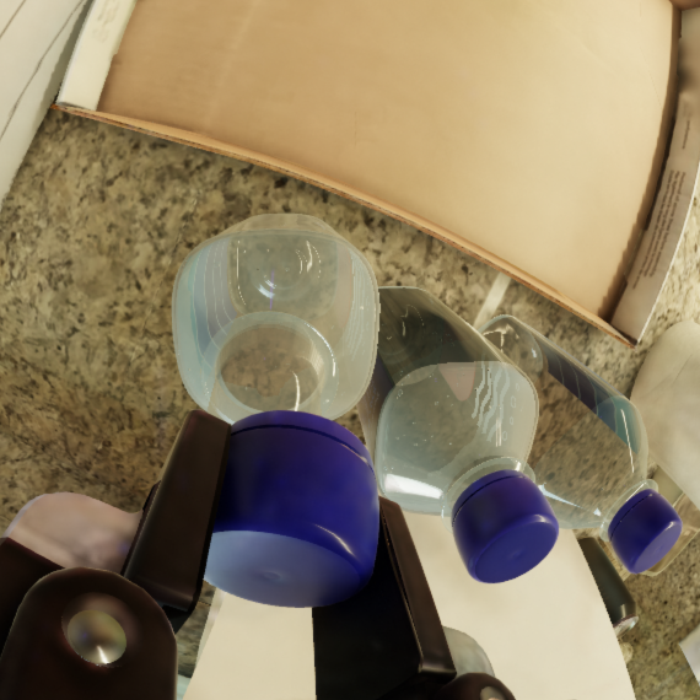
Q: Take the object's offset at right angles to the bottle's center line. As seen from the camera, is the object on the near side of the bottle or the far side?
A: far
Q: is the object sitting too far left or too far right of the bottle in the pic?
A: too far right
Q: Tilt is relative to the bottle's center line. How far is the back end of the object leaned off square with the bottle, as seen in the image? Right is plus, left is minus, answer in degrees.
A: -6.7°
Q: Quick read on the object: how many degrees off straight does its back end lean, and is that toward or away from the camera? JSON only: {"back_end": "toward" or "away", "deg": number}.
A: {"back_end": "away", "deg": 12.0}
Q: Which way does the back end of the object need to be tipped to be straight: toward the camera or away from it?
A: The back end needs to be tipped toward the camera.
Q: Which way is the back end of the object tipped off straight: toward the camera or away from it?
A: The back end is tipped away from the camera.
